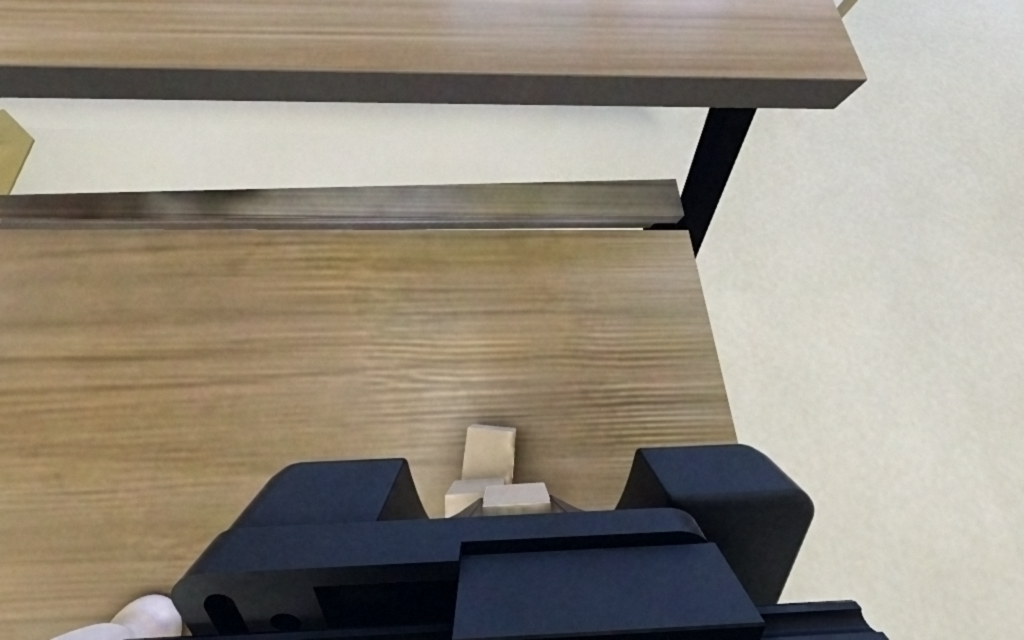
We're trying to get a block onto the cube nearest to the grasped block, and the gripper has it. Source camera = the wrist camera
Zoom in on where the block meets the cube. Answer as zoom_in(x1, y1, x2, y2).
zoom_in(400, 390, 640, 630)
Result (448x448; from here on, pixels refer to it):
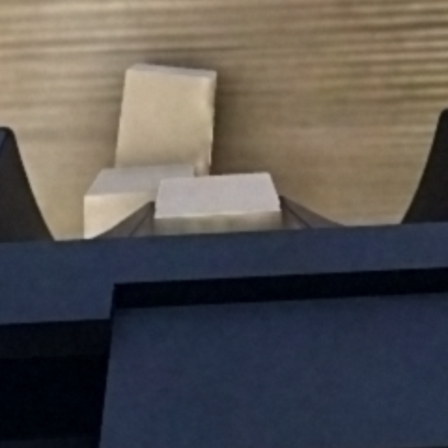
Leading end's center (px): (217, 236)
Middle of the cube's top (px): (139, 255)
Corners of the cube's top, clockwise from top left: (83, 195), (194, 189), (198, 316), (82, 324)
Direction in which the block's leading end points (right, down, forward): [-0.02, 0.22, 0.98]
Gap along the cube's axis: 1.6 mm
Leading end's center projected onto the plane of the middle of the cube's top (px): (217, 234)
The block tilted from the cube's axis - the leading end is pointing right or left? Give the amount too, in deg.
Right, 1°
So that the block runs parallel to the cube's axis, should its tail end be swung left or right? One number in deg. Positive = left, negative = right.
-1
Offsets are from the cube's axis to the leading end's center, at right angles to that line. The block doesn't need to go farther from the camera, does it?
Yes, it does.
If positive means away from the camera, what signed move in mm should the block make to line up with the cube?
+5.5 mm
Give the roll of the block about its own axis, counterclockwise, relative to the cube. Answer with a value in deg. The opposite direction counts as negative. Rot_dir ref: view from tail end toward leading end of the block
0
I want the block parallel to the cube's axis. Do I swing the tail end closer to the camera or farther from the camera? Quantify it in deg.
Closer, 1°
